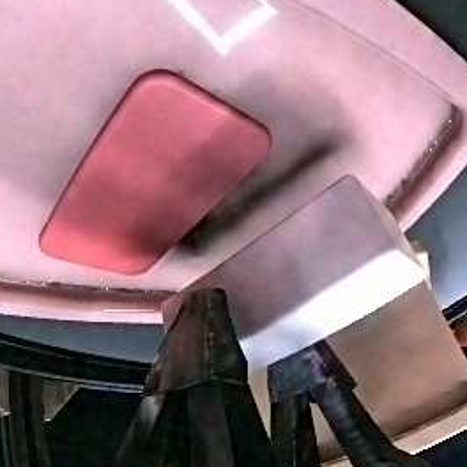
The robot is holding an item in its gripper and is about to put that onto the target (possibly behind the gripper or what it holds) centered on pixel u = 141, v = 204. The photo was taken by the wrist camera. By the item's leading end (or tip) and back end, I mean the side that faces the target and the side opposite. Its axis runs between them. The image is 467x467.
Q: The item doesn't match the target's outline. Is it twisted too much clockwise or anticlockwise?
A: clockwise
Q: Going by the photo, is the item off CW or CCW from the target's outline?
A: It's off 7° CW.
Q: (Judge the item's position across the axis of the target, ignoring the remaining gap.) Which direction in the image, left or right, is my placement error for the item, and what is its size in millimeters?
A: Right, 33.2 mm
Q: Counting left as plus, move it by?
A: 33.2 mm
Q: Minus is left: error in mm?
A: 33.2 mm
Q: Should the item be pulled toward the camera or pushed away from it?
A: pulled
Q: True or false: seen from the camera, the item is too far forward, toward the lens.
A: False
